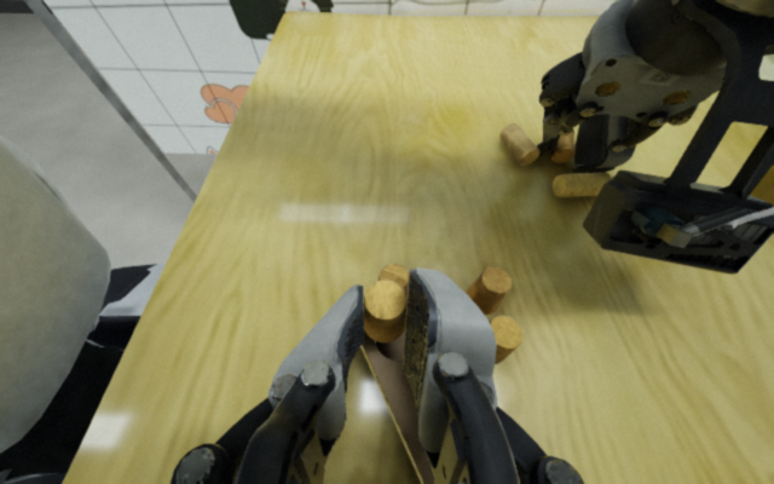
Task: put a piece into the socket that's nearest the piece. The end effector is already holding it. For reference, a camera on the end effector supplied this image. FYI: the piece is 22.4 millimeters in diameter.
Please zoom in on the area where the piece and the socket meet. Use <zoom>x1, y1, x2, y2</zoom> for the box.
<zoom>330, 280, 460, 410</zoom>
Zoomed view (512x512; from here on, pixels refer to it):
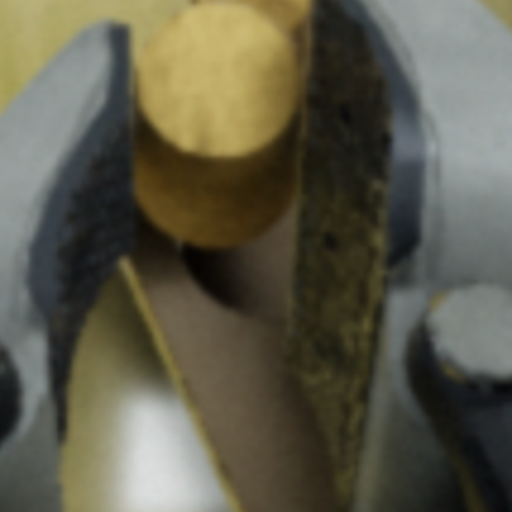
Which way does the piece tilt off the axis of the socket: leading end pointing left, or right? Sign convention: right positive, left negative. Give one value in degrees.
-1
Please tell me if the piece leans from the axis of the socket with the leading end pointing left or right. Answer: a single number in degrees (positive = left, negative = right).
+1
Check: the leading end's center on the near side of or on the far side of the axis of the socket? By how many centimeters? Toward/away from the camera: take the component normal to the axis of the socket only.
0.47 cm to the far side
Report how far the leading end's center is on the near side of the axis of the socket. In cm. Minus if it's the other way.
-0.47
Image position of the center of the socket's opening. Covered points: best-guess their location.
[263, 225]
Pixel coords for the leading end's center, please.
[215, 159]
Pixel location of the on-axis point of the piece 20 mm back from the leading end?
[217, 108]
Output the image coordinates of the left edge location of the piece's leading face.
[128, 151]
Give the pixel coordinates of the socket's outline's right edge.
[350, 233]
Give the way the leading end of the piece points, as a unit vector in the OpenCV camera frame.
[-0.02, 0.53, 0.85]
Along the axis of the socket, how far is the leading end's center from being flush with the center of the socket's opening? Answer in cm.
Can't tell exactly from nearly end-on: roughly 0.00 to 1.70 cm. A look from the side would help.
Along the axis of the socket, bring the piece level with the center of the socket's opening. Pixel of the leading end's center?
[215, 186]
